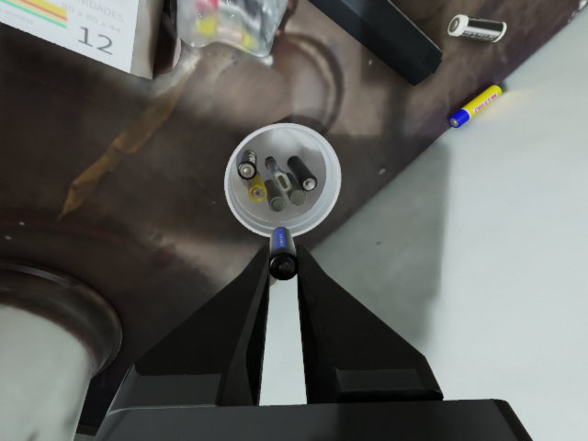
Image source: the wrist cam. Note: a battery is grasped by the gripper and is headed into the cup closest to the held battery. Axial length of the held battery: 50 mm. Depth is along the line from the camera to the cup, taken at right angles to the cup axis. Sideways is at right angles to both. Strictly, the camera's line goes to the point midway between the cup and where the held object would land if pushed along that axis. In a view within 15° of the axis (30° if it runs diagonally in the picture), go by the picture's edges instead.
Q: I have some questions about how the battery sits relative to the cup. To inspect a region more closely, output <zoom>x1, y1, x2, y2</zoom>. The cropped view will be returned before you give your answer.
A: <zoom>110, 40, 400, 330</zoom>
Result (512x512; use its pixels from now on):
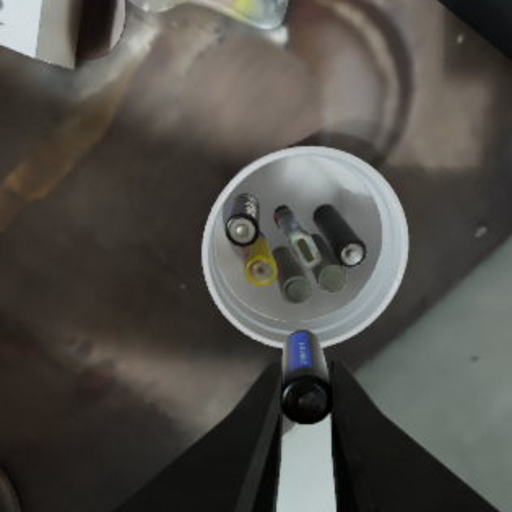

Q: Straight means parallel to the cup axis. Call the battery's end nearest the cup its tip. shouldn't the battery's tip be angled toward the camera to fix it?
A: yes

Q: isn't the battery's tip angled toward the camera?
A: no

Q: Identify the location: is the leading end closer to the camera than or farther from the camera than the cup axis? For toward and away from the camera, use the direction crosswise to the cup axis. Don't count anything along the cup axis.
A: Farther

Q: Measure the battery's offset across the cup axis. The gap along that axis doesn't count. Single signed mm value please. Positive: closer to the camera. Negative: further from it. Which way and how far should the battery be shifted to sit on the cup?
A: 22.6

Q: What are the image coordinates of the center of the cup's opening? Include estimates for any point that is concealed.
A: [310, 258]

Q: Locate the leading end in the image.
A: [302, 347]

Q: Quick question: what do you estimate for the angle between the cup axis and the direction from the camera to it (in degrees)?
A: 21.0°

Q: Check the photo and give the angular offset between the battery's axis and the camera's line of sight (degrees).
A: 16.5°

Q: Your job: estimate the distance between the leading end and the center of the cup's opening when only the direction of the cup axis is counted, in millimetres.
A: 20.7 mm

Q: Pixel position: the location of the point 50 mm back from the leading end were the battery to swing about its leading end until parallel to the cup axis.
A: [334, 438]

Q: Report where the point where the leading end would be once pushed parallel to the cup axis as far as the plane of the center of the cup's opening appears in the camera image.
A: [293, 323]
